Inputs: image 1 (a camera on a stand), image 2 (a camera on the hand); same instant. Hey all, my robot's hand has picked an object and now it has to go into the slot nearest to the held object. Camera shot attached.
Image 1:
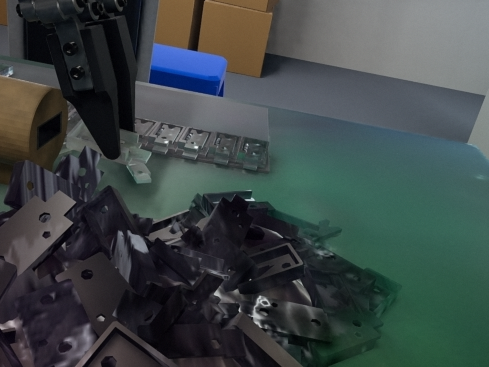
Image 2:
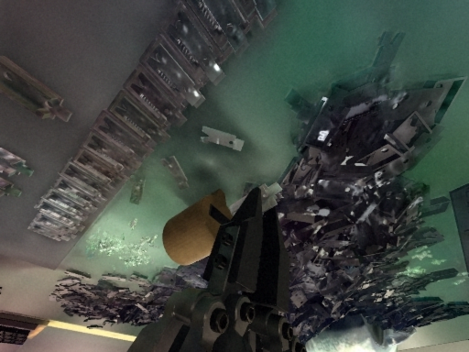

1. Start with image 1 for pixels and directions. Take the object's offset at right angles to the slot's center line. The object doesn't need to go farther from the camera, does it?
Yes, it does.
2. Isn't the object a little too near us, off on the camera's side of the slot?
Yes
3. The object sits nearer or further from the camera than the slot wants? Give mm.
Nearer, 3.9 mm.
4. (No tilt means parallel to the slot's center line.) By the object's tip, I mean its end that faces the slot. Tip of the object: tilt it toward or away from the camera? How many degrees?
Away, 2°
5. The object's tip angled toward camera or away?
toward
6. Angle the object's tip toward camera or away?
away
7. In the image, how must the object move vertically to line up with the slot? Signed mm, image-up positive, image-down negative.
-1.6 mm
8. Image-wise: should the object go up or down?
Down
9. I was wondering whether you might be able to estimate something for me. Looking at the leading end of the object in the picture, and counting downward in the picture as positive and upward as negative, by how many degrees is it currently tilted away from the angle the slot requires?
-3°
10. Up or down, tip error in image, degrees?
Up 3°
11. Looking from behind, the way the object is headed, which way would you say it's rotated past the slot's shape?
Counterclockwise.
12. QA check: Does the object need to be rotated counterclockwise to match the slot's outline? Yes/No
No
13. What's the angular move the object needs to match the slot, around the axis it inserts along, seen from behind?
10 degrees clockwise
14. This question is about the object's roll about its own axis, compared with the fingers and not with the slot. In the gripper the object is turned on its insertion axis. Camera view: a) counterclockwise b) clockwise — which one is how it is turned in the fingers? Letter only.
a
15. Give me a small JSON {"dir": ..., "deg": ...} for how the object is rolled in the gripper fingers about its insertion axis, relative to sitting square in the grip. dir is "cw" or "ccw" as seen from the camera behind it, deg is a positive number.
{"dir": "ccw", "deg": 10}
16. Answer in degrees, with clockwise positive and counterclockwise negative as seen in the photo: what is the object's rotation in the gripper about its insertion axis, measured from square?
-10°
